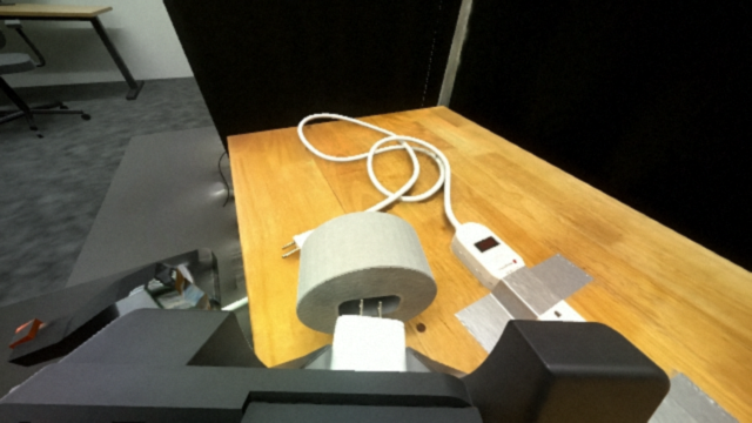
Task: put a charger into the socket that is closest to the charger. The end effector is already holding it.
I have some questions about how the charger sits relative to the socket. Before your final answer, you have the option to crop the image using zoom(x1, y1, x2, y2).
zoom(300, 260, 460, 420)
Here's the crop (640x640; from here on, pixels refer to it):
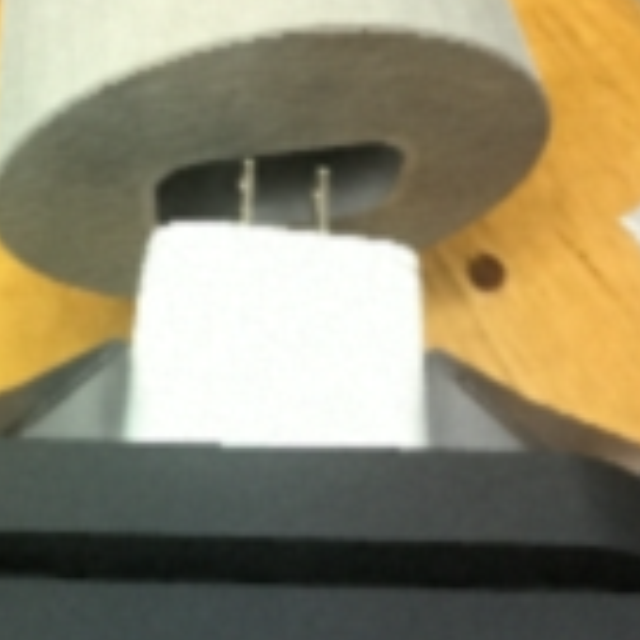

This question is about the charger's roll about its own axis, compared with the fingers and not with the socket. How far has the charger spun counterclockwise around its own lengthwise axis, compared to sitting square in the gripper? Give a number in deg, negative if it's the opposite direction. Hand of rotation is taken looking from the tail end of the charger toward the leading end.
-11

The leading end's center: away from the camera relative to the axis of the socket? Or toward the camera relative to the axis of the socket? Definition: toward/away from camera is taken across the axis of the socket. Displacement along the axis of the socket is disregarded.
toward

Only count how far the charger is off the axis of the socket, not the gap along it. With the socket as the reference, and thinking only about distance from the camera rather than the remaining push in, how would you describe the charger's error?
Closer to the camera than the target

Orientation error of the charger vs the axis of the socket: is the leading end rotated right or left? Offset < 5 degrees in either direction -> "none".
right

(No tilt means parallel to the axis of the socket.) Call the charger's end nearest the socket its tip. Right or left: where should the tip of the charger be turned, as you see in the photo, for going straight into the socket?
left

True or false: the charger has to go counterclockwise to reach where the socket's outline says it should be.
True.

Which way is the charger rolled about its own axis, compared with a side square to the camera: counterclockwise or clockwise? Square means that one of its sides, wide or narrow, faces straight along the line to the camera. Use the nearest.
clockwise

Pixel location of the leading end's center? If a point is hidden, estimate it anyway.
(283, 165)

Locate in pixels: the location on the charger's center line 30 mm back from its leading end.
(276, 359)

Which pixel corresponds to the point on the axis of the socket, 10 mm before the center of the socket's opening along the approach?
(288, 245)

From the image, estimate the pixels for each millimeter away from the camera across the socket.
2.4

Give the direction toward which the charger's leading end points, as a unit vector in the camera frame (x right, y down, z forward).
[0.02, -0.70, 0.72]

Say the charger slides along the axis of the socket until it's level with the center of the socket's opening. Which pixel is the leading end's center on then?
(282, 158)

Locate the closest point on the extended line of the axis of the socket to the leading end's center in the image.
(281, 197)

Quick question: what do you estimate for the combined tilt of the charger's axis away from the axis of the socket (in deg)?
11 degrees
